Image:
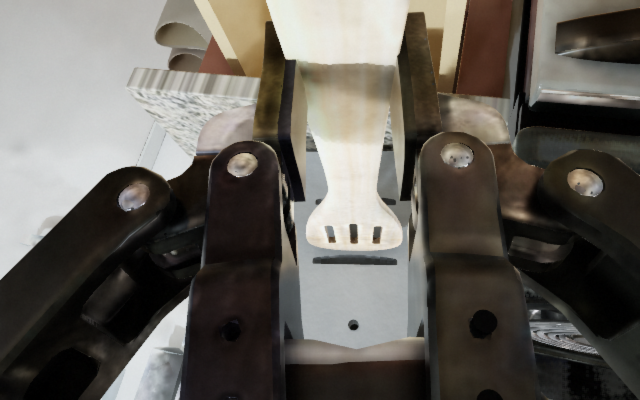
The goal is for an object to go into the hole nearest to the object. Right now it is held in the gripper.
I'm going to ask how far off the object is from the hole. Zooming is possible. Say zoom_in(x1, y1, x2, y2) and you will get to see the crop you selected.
zoom_in(250, 20, 500, 270)
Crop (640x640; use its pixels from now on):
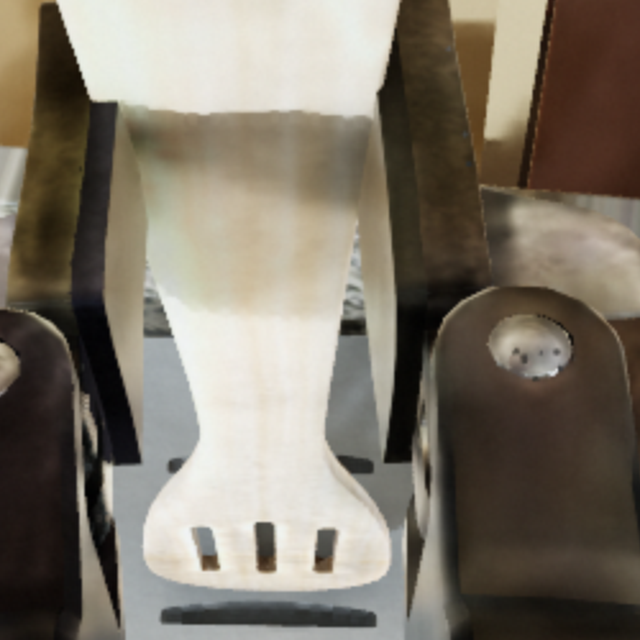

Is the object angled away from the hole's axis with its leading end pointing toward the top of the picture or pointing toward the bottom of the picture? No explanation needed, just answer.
up

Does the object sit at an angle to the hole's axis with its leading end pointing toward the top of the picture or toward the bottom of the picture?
up

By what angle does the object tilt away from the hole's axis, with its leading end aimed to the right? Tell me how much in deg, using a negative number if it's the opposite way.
-1

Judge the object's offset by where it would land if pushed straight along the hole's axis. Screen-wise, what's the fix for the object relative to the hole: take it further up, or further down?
Take it further down on the screen.

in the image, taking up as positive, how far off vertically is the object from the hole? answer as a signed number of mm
+8 mm
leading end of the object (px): (267, 584)
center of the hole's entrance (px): (267, 613)
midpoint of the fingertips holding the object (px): (240, 81)
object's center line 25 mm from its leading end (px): (266, 565)
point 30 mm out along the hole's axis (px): (263, 582)
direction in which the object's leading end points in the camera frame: [0.08, 0.29, 0.95]

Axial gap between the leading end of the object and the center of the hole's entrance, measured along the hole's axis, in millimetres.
Can't tell exactly from nearly end-on: roughly 0 to 6 mm. A side view would settle it.
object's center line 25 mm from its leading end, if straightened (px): (264, 557)
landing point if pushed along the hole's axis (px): (267, 585)
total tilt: 5°
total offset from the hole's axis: 8 mm
